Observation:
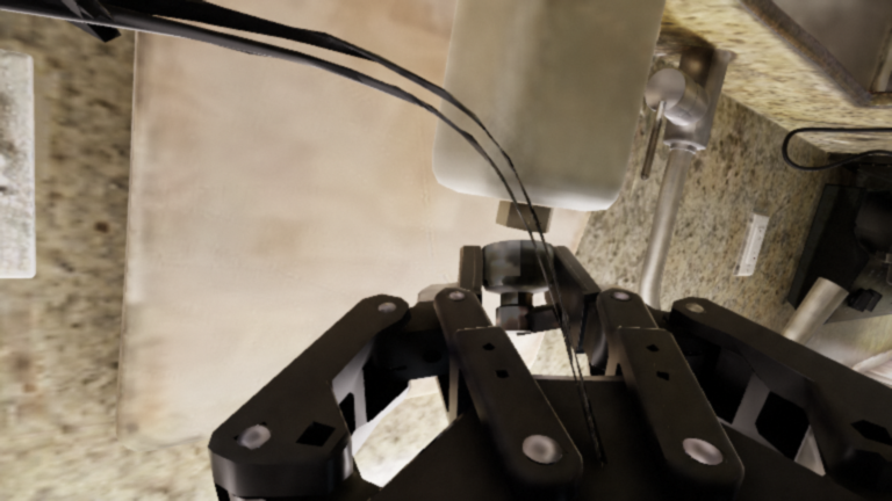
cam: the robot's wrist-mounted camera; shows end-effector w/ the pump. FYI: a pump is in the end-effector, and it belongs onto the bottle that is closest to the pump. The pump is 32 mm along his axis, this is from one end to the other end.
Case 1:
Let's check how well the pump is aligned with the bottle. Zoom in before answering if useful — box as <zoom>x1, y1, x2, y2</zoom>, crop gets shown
<zoom>390, 170, 590, 370</zoom>
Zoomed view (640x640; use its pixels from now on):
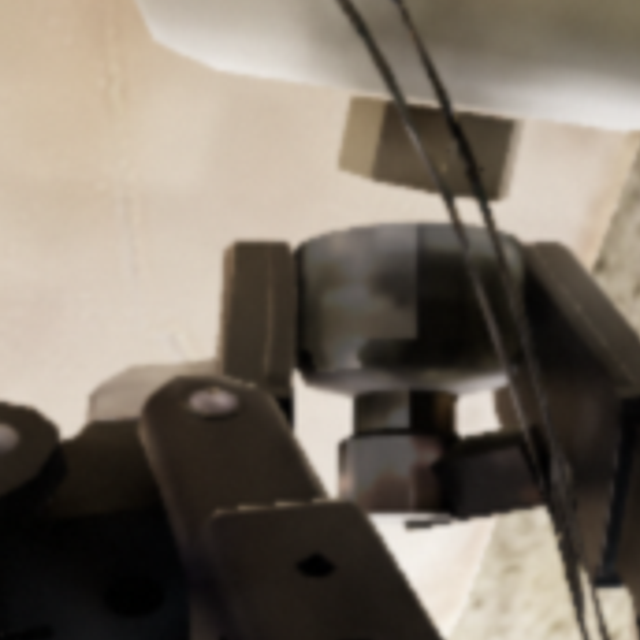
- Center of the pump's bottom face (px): (406, 247)
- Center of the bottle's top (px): (422, 183)
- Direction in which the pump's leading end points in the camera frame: [0.05, -0.97, 0.23]
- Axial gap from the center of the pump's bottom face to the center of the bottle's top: 7.0 mm
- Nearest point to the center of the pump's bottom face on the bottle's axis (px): (409, 243)
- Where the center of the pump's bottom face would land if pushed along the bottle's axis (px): (419, 185)
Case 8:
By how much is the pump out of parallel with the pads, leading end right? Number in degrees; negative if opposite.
+3
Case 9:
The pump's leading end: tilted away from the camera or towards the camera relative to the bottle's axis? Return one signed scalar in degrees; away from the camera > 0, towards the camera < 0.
+22
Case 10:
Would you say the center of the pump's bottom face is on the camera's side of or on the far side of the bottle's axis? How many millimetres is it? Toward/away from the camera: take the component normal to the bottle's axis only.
Hard to tell from this view: somewhere between 13.0 mm to the camera's side and 6.0 mm to the far side. I'd look again from closer, or from another side.
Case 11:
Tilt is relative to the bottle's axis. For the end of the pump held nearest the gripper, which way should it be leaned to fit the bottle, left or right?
left
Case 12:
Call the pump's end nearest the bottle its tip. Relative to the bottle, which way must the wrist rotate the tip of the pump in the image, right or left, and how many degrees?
Right, 11 degrees
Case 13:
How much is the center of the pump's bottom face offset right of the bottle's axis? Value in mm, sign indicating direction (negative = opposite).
-0.3
